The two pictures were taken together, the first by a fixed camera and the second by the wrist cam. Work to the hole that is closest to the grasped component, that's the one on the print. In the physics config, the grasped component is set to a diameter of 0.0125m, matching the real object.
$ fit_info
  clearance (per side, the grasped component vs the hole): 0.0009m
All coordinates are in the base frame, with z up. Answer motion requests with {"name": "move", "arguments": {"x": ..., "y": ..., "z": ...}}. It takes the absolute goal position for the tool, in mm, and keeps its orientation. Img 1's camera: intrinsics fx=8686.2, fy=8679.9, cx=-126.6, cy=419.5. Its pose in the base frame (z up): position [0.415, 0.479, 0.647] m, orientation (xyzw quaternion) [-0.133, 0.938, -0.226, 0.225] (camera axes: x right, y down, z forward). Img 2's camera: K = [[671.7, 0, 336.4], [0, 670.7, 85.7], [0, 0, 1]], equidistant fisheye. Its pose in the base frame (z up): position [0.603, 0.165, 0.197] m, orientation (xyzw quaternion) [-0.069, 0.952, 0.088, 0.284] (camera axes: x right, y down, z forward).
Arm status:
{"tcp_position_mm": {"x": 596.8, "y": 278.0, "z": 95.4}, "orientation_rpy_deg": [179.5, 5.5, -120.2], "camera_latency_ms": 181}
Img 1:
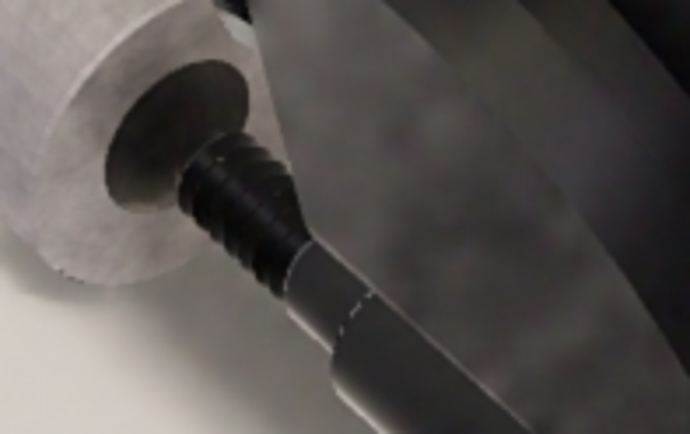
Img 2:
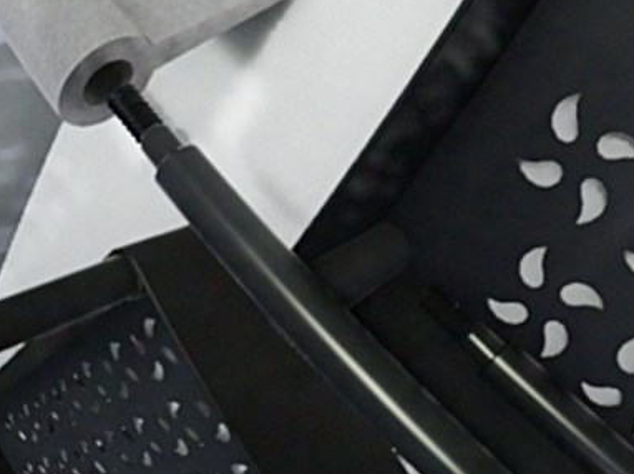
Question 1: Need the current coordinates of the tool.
{"x": 596.8, "y": 278.0, "z": 95.4}
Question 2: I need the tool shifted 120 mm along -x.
{"name": "move", "arguments": {"x": 476.8, "y": 278.0, "z": 95.4}}
